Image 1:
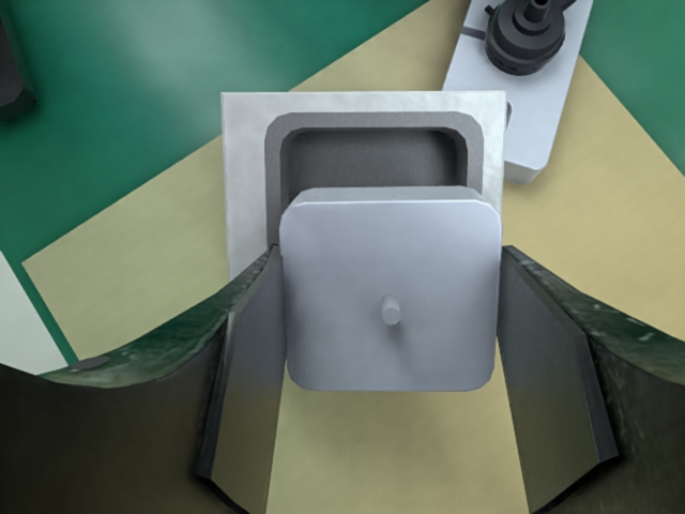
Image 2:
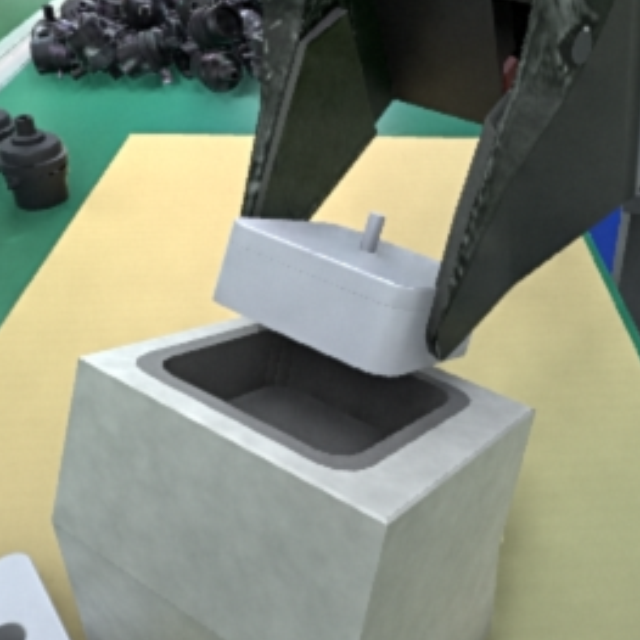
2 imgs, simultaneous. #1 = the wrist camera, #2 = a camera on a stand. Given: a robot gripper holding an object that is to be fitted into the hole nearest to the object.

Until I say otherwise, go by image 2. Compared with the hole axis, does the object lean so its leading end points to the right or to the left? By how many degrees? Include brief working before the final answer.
Leading end at (345, 326)
30 mm back along its center line: (376, 217)
If it were straight, that would be at (369, 217)
The difference has a component of 7.4 px to the right
At about 3.86 px/mm, that's 7.4 / 3.86 = 1.9 mm
Its back end leans asin(1.9 / 30) = 4° that way, so its leading end points to the left
Answer: Left, 4°
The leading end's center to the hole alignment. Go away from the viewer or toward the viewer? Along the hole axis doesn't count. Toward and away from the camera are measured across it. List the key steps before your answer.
Leading end at (345, 326), hole at (312, 380)
Gap along the axis ≈ 9.6 mm
Pushed straight in, it lands at (337, 359)
Its miss has a component of 24.7 px away from the viewer
Scale that way ≈ 1.55 px/mm
Offset = 24.7 / 1.55 = 15.9 mm
Answer: Toward
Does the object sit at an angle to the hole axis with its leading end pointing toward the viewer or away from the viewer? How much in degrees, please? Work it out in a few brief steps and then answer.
If it were straight, the object would be seen about 70° from end-on
It's seen about 75° from end-on
Its back end leans 75 - 70 = 5° away from the viewer, so its leading end points toward the viewer
Answer: Toward, 5°
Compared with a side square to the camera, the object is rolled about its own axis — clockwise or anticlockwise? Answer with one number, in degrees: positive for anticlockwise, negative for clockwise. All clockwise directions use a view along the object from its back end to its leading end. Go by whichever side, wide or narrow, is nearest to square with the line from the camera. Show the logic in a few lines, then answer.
Across its leading end, its midline runs from (264, 291) to (434, 364)
Square to the camera, that would run from (243, 298) to (444, 353)
So it's rolled about 29° clockwise
Answer: -29
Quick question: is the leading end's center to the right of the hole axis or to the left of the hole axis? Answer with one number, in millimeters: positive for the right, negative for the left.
5.0
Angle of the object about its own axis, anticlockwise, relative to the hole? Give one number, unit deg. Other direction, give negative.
1
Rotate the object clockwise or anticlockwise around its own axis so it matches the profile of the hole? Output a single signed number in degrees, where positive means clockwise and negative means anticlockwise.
1
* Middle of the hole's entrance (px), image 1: (372, 216)
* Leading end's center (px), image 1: (387, 275)
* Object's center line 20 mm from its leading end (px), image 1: (389, 299)
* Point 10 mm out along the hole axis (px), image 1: (373, 220)
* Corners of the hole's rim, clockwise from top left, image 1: (279, 127), (469, 126), (462, 301), (283, 300)
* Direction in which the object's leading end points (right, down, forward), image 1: [0.05, -0.28, 0.96]
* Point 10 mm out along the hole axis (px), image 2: (321, 342)
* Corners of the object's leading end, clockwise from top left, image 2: (200, 296), (317, 287), (474, 352), (383, 380)
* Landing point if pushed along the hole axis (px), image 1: (385, 269)
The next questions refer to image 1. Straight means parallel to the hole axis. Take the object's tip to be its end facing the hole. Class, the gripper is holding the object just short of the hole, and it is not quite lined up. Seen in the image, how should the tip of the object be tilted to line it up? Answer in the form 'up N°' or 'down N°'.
down 6°
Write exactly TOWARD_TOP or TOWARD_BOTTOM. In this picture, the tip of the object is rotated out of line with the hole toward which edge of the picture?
TOWARD_TOP
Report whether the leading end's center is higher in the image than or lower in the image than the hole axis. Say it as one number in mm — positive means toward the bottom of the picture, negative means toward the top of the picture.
16.3
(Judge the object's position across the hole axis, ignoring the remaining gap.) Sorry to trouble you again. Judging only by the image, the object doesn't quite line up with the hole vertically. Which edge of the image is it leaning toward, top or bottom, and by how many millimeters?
Bottom, 16.3 mm
